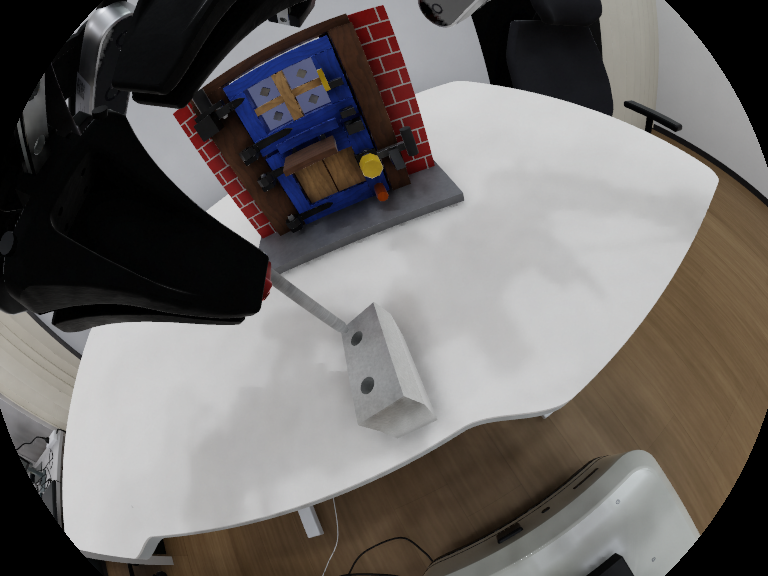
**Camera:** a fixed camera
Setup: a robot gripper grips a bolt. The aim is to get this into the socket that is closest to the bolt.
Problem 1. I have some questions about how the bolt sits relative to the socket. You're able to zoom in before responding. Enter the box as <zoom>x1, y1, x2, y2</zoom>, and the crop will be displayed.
<zoom>280, 280, 380, 380</zoom>
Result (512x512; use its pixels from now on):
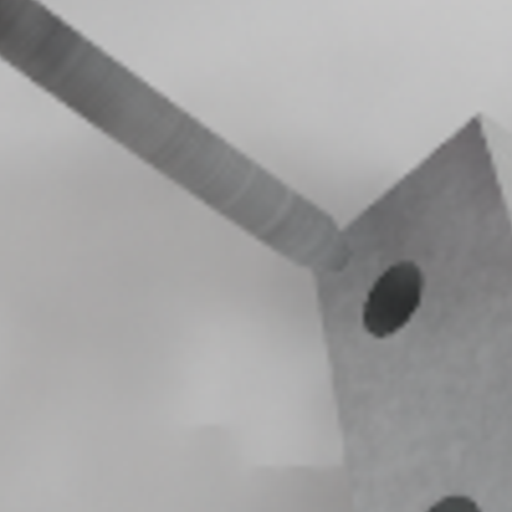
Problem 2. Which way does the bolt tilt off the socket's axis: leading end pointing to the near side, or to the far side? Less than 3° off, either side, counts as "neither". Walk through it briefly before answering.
If it were straight, the bolt would be seen about 57° from end-on
It's seen about 61° from end-on
Its rear end leans 61 - 57 = 4° to the far side, so its leading end points to the near side
=> near side
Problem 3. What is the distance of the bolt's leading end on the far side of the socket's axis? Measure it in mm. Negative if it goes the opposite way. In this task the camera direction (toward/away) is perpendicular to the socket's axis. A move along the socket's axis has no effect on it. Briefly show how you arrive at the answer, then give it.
Leading end at x=343, y=261, socket at x=392, y=299
Gap along the axis ≈ 6.1 mm
Pushed straight in, it lands at x=386, y=287
Its miss has a component of 11.2 px to the far side
Scale that way ≈ 5.75 px/mm
Offset = 11.2 / 5.75 = 1.9 mm
=> 1.9
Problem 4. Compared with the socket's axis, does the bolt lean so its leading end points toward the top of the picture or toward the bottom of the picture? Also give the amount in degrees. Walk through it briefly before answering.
Leading end at x=343, y=261
30 mm back along its center line: x=103, y=92
If it were straight, that would be at x=100, y=111
The difference has a component of 17.9 px toward the top of the picture
At about 11.2 px/mm, that's 17.9 / 11.2 = 1.6 mm
Its rear end leans asin(1.6 / 30) = 3° that way, so its leading end points toward the bottom of the picture
=> 3° down
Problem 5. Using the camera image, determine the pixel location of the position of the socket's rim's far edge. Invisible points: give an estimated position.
x=372, y=287
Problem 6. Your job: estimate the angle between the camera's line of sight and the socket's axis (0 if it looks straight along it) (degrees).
55
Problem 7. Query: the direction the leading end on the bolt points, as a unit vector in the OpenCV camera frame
[0.66, 0.57, 0.49]
